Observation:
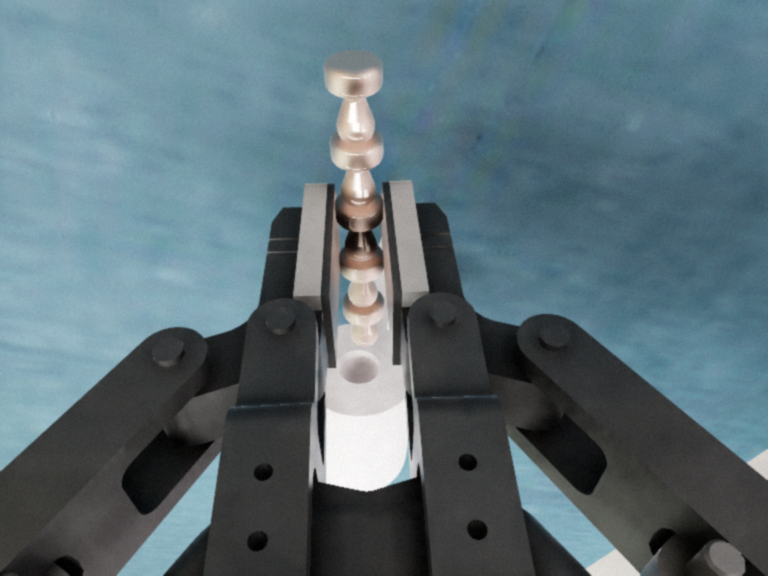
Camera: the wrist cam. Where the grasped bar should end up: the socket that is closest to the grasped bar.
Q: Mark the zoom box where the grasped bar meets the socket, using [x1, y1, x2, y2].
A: [300, 250, 510, 460]
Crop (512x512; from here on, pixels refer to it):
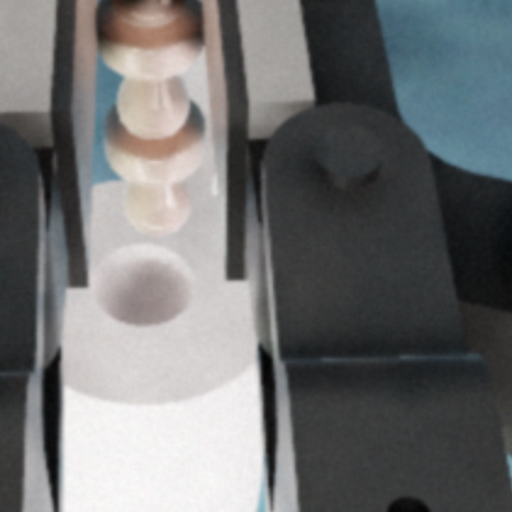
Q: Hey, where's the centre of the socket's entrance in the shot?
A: [143, 284]
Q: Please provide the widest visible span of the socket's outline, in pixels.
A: 103
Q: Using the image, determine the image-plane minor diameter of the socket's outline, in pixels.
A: 81
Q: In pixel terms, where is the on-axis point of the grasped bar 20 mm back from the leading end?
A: [152, 95]
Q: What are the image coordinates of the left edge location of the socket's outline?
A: [92, 282]
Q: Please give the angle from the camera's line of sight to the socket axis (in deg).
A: 38
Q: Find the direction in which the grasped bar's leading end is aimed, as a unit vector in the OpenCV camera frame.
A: [0.00, 0.70, 0.71]
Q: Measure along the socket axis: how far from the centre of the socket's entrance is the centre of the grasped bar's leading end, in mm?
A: 9.8 mm
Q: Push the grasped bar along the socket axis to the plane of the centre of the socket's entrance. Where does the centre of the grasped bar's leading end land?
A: [155, 271]
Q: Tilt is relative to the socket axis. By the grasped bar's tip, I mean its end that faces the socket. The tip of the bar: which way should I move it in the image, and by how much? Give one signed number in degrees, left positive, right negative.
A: 3°
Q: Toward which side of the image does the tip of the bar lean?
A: Right
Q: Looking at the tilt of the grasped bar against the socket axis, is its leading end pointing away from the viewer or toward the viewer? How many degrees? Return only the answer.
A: 1° away
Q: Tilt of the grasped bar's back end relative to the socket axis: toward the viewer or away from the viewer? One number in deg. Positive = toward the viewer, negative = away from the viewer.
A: 1
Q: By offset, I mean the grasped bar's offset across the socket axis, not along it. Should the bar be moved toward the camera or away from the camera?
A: toward the camera
